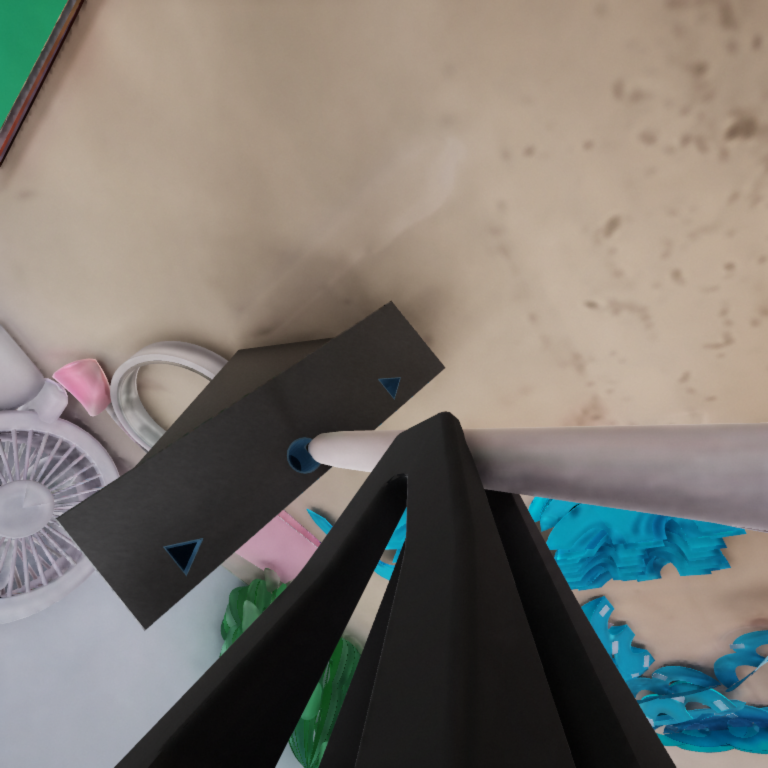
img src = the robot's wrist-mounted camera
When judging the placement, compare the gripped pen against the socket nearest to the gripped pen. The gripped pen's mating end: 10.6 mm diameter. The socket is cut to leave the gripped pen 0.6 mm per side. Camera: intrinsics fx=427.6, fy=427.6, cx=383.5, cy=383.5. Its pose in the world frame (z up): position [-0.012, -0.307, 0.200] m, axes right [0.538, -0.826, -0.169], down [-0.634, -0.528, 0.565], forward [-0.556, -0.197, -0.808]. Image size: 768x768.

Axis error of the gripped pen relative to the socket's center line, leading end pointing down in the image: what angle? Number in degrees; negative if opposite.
-13
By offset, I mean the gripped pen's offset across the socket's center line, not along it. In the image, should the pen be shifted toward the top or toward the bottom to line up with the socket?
Toward the bottom
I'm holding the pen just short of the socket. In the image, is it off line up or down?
up
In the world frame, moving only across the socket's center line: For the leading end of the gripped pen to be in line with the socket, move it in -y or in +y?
-y
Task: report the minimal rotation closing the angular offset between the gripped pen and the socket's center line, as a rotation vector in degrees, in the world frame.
[-5, 9, 11]
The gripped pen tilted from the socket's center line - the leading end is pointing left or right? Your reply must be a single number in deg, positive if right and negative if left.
-7
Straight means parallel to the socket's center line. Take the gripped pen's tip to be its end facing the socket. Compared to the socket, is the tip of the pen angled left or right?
Left.
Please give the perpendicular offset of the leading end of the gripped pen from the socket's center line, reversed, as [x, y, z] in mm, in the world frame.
[-0.9, -1.5, 1.9]
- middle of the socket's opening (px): [305, 455]
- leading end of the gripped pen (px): [305, 447]
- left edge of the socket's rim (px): [288, 453]
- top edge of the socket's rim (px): [306, 438]
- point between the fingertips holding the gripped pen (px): [446, 442]
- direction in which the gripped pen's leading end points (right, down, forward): [-0.52, 0.10, 0.85]
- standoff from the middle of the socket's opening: 1.8 mm
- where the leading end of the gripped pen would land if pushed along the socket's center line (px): [304, 448]
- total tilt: 15°
